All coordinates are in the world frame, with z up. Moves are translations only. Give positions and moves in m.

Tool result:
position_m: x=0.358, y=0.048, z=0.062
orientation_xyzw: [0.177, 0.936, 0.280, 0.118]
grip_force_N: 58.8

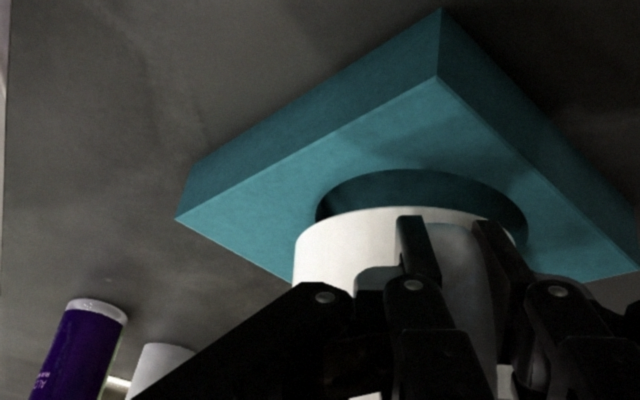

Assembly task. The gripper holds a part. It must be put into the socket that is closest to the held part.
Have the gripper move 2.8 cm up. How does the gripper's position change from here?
x=0.000, y=0.000, z=0.028
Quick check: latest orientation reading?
[0.177, 0.936, 0.280, 0.118]
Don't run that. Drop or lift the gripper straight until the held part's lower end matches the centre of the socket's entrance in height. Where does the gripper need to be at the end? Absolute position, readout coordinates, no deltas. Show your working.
Now at x=0.358, y=0.048, z=0.062
Move by x=0.000, y=0.000, z=-0.013
x: 0.358 + 0.000 = 0.358
y: 0.048 + 0.000 = 0.048
z: 0.062 - 0.013 = 0.049
Final answer: x=0.358, y=0.048, z=0.049
